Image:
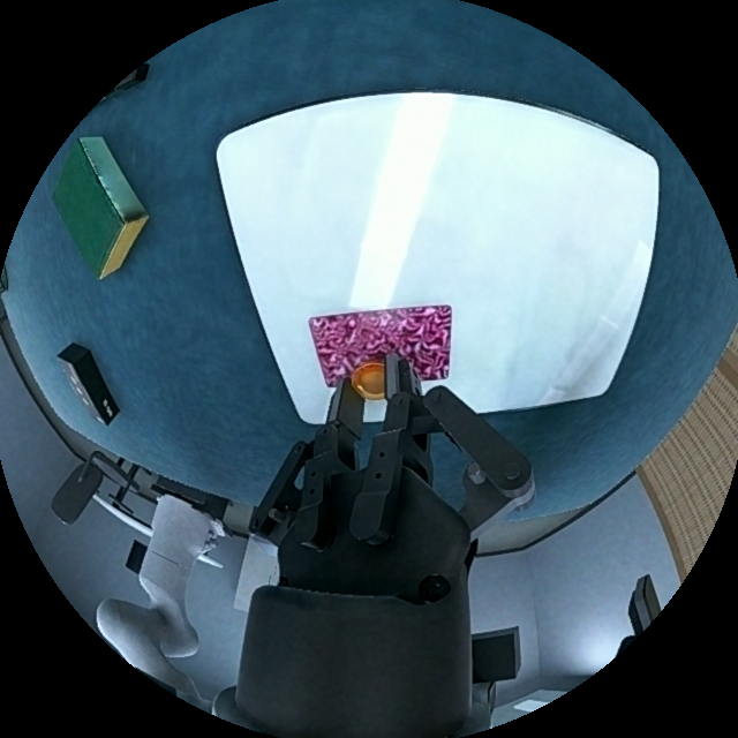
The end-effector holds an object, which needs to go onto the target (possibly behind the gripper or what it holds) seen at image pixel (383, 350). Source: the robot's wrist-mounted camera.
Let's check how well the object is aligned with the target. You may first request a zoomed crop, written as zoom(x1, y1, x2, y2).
zoom(260, 230, 500, 470)
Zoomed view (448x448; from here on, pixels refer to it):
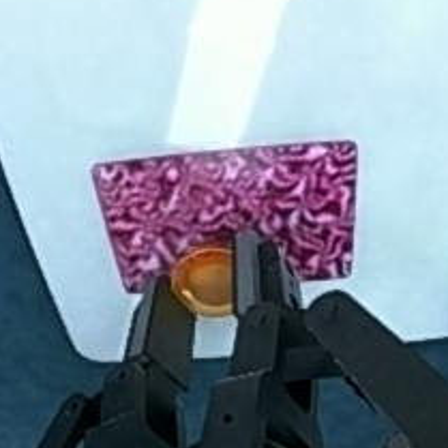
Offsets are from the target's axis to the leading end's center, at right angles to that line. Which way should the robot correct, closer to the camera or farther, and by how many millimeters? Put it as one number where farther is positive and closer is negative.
-14.2 mm
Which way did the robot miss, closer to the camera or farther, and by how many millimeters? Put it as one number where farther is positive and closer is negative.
+14.2 mm
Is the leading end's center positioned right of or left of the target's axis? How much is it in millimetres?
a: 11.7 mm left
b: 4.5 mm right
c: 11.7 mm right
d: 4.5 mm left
d
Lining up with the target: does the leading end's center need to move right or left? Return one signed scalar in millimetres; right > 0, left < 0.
4.5
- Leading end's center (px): (215, 277)
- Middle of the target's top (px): (230, 224)
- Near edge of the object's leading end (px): (216, 242)
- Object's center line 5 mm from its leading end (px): (215, 286)
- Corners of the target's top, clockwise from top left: (87, 165), (358, 139), (351, 278), (125, 295)
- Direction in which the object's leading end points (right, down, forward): [0.05, -0.62, 0.78]
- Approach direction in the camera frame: [0.04, -0.61, 0.79]
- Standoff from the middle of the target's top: 11.3 mm
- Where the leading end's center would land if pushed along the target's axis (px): (216, 257)
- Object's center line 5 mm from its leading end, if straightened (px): (215, 286)
